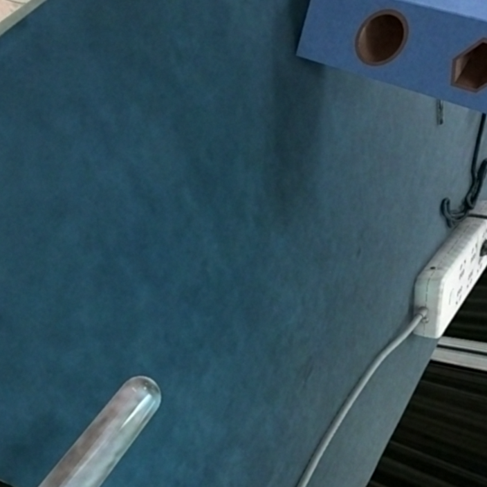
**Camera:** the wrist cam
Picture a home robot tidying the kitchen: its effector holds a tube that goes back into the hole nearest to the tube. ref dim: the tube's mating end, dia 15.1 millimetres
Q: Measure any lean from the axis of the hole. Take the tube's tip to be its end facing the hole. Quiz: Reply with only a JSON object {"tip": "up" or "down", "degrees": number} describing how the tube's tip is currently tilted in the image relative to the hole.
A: {"tip": "down", "degrees": 15}

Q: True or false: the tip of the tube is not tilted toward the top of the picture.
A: True

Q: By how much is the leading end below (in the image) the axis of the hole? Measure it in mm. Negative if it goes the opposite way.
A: 0.5

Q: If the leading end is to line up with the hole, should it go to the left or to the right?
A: Left

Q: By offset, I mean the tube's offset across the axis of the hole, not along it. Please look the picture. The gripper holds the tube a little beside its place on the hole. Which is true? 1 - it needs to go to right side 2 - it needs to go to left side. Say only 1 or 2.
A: 2

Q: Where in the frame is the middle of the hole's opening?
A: (380, 39)

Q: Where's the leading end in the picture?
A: (151, 382)

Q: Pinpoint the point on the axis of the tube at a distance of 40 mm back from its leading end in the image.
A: (83, 469)

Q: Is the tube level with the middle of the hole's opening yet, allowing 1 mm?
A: No

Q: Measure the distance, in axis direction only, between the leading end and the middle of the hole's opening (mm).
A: 214.3 mm

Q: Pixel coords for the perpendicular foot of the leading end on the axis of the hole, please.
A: (143, 376)

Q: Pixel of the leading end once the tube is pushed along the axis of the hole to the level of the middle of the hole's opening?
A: (387, 43)

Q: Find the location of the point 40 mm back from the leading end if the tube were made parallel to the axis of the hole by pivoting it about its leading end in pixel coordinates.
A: (88, 473)

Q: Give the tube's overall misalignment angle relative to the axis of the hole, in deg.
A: 15°

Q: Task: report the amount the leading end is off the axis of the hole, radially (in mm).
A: 4.0 mm
